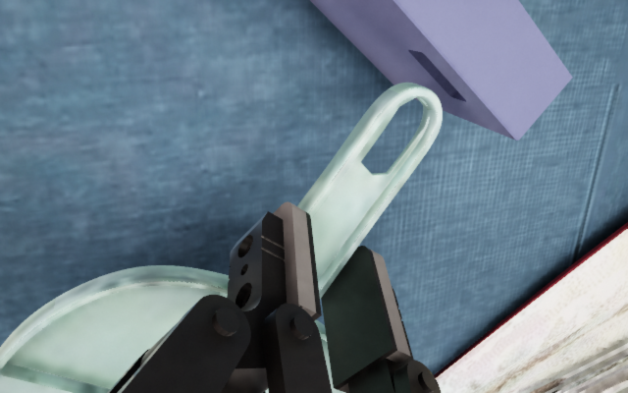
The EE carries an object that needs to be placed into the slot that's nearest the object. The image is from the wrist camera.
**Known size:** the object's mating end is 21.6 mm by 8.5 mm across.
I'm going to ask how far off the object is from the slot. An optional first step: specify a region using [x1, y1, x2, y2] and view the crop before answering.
[240, 20, 490, 270]
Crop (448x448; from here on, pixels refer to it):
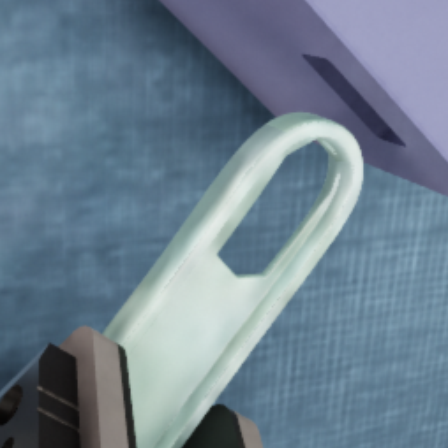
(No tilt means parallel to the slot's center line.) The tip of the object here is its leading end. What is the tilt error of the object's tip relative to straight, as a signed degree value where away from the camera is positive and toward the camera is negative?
-3.3°
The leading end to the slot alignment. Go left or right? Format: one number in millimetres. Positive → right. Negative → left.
-0.2
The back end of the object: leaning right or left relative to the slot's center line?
right
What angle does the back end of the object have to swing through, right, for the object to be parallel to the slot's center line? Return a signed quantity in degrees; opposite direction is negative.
-3.9
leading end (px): (336, 124)
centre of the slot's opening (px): (354, 101)
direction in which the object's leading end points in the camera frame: [0.57, -0.81, -0.15]
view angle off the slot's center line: 76.3°
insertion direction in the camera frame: [0.63, -0.77, -0.09]
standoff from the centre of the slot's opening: 4.6 mm
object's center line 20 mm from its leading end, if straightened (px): (256, 222)
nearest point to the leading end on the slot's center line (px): (336, 123)
